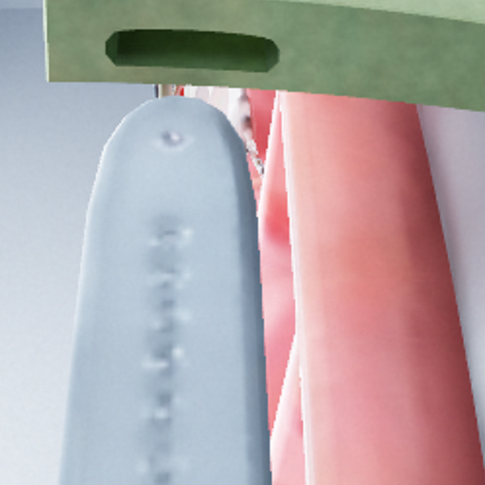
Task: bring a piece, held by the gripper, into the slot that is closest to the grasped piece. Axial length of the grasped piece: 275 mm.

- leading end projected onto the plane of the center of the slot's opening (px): (176, 68)

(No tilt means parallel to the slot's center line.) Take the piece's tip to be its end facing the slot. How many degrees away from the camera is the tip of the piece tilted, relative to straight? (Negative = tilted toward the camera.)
4°

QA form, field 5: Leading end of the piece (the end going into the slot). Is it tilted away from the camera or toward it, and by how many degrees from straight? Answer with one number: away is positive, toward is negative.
4°
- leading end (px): (175, 102)

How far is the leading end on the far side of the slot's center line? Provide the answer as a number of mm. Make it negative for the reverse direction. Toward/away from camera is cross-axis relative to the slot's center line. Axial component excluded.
3.4

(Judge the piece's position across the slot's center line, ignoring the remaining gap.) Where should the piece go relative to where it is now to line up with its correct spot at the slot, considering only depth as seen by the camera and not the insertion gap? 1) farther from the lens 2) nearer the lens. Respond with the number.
2
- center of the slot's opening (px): (192, 49)
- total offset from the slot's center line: 4.1 mm
